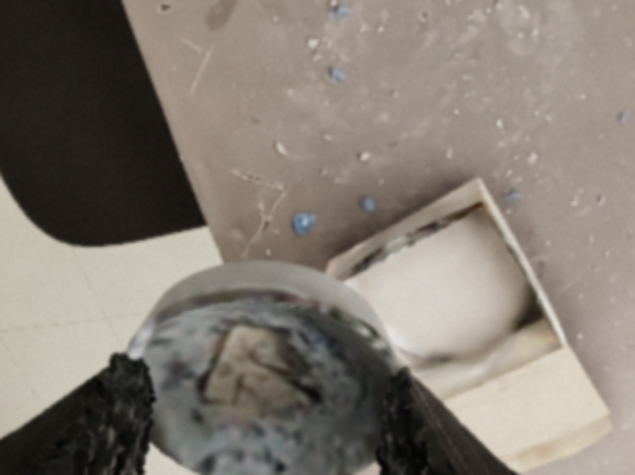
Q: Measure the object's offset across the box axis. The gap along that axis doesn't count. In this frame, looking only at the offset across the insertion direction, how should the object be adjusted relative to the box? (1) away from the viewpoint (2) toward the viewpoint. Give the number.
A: 1
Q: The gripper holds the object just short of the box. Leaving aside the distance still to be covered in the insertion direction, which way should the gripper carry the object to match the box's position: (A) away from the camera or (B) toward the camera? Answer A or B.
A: A
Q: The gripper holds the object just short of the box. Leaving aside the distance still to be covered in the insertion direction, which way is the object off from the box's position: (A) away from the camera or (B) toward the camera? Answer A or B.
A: B
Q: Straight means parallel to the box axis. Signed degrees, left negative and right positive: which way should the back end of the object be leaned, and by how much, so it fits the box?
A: -11°
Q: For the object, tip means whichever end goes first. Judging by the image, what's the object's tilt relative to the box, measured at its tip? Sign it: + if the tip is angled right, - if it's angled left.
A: -11°
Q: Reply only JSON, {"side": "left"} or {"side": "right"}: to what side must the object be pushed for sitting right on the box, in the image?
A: {"side": "right"}
